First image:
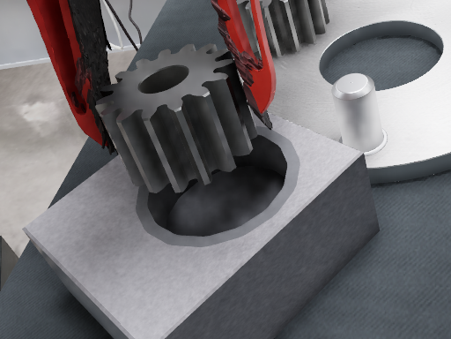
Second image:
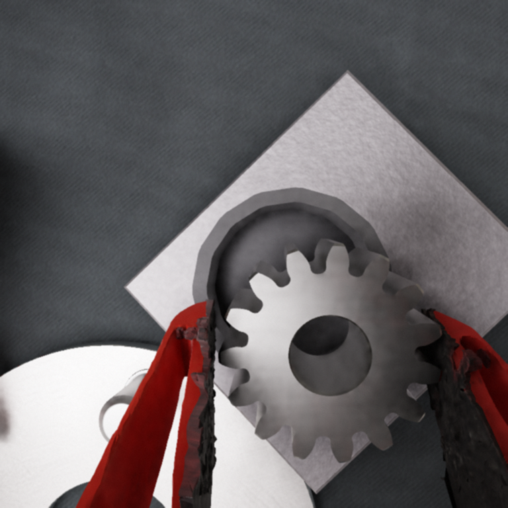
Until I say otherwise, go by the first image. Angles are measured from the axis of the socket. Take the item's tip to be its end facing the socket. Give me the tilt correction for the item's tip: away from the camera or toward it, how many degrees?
Away from the camera, 6°
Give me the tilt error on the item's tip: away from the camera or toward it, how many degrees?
Toward the camera, 6°
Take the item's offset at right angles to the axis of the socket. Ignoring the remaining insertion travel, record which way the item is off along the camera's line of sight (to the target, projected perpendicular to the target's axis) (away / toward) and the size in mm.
Away, 10.5 mm
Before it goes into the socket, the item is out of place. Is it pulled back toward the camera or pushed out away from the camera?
Pushed out
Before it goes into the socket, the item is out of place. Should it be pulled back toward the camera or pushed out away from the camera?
Pulled back
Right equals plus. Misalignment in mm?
-2.9 mm
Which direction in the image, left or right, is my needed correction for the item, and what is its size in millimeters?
Right, 2.9 mm
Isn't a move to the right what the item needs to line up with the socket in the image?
Yes
